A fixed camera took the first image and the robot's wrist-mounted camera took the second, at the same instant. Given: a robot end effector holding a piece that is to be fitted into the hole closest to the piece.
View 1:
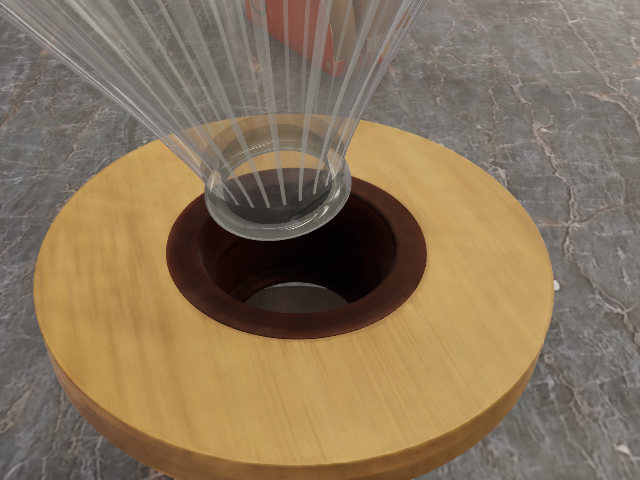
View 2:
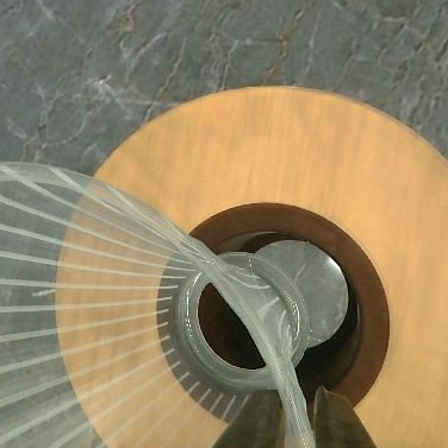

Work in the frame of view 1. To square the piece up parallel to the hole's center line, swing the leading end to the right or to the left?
left

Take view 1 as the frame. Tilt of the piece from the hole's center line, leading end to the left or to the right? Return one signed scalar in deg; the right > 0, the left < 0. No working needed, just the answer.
8

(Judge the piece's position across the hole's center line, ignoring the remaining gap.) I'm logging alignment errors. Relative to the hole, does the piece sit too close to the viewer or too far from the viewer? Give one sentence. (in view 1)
It sits too far from the viewer.

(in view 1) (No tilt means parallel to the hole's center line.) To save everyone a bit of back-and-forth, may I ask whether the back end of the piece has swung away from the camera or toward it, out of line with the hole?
Toward
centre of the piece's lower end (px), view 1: (278, 189)
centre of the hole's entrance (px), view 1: (297, 241)
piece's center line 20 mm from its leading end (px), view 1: (265, 119)
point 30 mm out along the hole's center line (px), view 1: (298, 133)
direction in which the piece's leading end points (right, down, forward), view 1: [0.10, 0.67, 0.73]
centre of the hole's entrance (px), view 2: (269, 321)
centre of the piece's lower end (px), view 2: (245, 318)
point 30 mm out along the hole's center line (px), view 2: (238, 357)
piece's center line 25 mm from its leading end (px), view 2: (196, 352)
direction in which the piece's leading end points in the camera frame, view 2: [0.37, -0.18, 0.91]
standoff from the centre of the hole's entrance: 1.35 cm
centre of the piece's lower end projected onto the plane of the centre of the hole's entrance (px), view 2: (259, 304)
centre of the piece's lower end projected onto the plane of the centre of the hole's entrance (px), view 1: (279, 234)

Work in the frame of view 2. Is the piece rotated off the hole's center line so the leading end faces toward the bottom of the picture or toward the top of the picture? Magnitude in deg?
up, 2°
